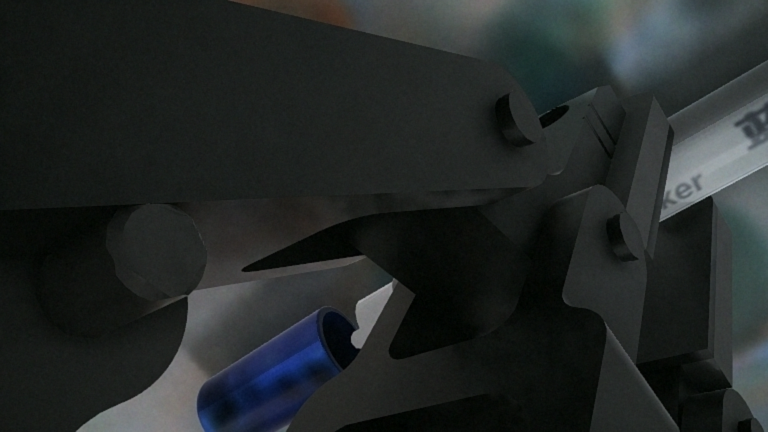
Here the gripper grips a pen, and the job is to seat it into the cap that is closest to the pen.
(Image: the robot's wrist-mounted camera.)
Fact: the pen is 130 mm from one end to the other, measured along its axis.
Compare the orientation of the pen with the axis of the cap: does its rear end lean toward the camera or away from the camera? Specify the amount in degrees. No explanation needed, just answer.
0.0°
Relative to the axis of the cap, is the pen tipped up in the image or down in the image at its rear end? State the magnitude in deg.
Down, 0.7°
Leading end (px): (352, 343)
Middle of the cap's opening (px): (346, 344)
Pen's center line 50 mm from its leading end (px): (596, 207)
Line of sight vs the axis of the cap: 64.0°
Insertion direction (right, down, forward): [-0.80, 0.51, 0.31]
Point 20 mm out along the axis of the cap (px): (435, 293)
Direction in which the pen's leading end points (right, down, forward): [-0.81, 0.50, 0.31]
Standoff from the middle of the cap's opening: 1.1 mm
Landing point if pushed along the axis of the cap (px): (348, 346)
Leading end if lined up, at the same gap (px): (350, 342)
